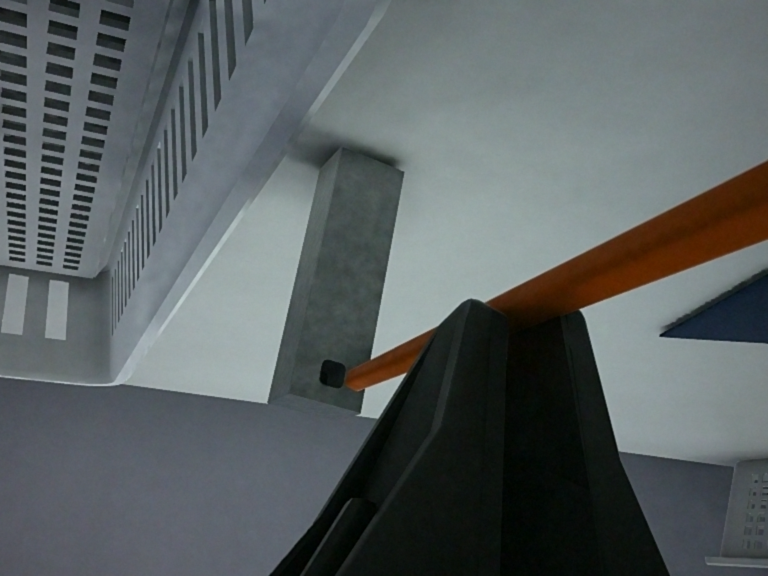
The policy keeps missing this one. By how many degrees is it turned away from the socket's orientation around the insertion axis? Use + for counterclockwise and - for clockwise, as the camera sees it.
-14°
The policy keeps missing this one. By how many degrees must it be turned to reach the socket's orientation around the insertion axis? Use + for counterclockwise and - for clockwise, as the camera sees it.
14°
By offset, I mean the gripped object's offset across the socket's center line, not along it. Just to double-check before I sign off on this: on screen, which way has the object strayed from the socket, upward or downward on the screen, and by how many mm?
Downward, 3.2 mm
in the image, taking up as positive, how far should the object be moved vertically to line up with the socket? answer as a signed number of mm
+3.2 mm
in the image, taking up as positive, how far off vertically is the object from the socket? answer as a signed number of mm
-3.2 mm
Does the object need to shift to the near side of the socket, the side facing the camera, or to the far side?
far
